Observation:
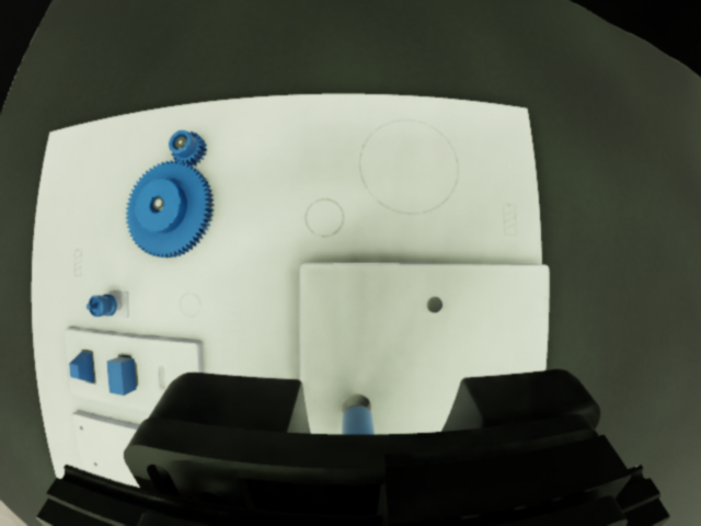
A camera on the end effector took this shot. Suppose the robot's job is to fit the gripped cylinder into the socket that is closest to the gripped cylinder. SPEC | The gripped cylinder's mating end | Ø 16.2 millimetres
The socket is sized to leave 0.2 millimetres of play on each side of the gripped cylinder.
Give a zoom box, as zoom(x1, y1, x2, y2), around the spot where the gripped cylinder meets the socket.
zoom(280, 360, 390, 470)
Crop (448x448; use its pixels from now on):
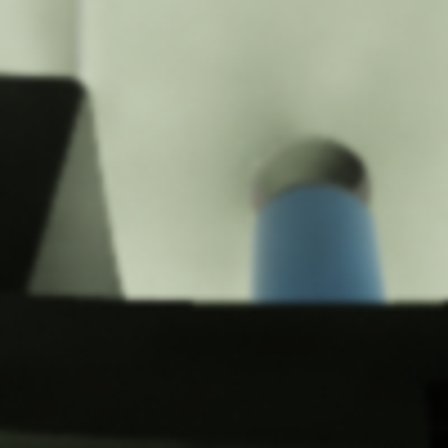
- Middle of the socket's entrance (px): (310, 192)
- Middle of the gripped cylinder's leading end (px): (314, 233)
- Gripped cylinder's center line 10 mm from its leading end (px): (315, 270)
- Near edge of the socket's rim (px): (307, 135)
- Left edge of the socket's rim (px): (249, 194)
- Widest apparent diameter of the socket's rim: 121 px
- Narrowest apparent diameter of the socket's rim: 109 px
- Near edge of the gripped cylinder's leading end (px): (311, 178)
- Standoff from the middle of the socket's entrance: 17 mm
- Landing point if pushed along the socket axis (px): (312, 190)
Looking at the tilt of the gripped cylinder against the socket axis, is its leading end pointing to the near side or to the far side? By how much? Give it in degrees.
7 degrees to the near side
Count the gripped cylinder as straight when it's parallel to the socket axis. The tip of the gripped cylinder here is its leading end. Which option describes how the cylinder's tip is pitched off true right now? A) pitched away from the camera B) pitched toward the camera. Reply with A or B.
B
